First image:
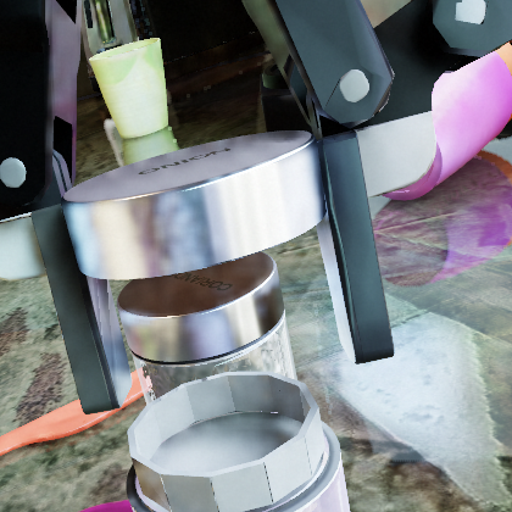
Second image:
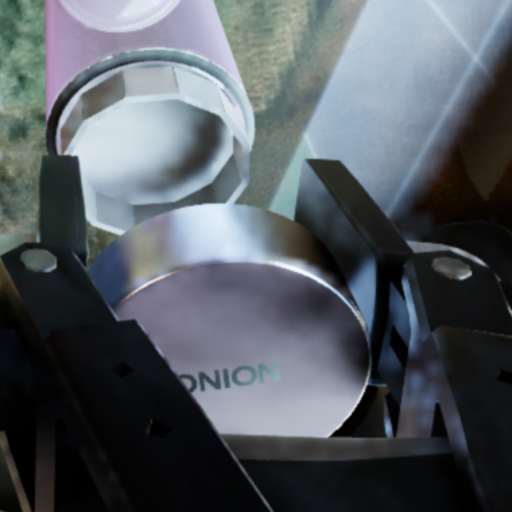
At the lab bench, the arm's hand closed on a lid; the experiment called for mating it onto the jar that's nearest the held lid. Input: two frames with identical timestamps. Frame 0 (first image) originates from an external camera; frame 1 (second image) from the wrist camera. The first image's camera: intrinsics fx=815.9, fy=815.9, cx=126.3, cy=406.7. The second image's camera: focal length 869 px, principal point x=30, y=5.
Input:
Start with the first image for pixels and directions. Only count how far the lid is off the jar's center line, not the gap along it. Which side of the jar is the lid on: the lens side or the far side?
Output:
the far side

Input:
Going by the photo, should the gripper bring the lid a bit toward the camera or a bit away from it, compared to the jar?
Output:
A bit toward the camera, 0.9 mm.

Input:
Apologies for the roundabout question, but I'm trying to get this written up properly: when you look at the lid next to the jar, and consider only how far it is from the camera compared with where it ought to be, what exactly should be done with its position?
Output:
Move it closer to the camera

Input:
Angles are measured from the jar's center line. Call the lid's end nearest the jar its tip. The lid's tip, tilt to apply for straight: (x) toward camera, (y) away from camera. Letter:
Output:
y

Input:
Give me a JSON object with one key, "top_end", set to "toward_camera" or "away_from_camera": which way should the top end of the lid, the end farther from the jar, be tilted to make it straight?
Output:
{"top_end": "toward_camera"}

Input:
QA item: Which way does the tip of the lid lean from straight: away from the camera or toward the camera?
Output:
The tip leans 5.5° toward the camera.

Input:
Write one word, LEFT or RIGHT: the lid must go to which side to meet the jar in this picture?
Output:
LEFT
